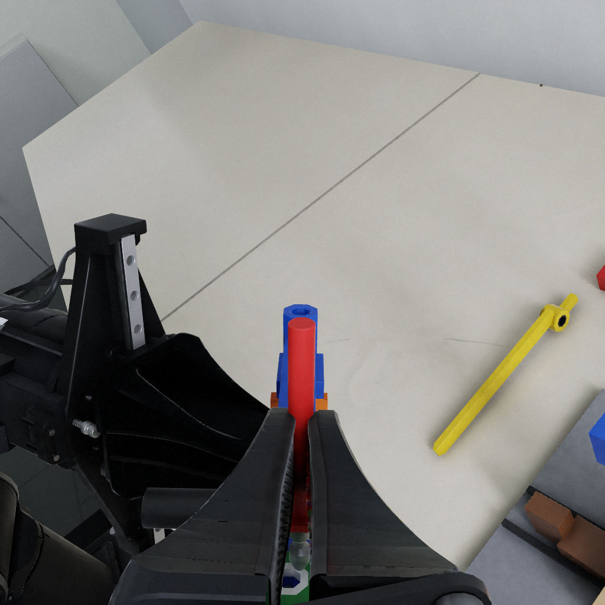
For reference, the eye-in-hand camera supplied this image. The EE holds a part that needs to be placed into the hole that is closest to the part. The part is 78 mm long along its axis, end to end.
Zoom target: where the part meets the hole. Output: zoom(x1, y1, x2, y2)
zoom(210, 475, 340, 605)
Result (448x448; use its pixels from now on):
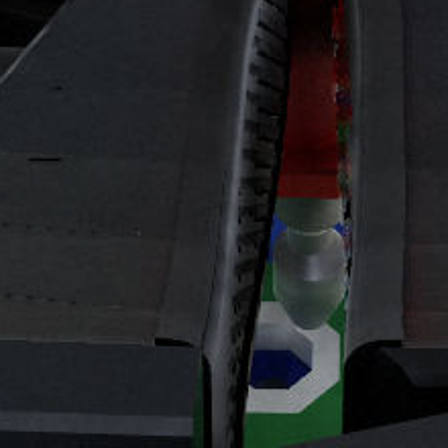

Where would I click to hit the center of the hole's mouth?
(272, 356)

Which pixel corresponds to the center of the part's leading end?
(309, 316)

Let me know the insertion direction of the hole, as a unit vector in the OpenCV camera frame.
[-0.02, 0.90, 0.43]

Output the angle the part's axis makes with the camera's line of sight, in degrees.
41°

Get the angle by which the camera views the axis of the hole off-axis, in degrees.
41°

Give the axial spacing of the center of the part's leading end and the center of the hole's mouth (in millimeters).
2.7 mm

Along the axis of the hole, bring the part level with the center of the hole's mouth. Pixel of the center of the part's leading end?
(308, 340)

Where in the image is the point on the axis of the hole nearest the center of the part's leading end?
(272, 332)

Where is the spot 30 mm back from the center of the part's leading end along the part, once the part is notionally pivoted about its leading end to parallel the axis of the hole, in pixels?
(314, 31)

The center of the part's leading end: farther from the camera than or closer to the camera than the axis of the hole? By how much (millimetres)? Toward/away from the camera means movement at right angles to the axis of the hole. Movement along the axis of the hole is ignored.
Farther, 1.7 mm

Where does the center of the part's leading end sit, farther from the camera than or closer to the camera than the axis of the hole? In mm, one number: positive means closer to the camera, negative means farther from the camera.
-1.7

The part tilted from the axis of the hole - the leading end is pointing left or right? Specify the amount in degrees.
0°
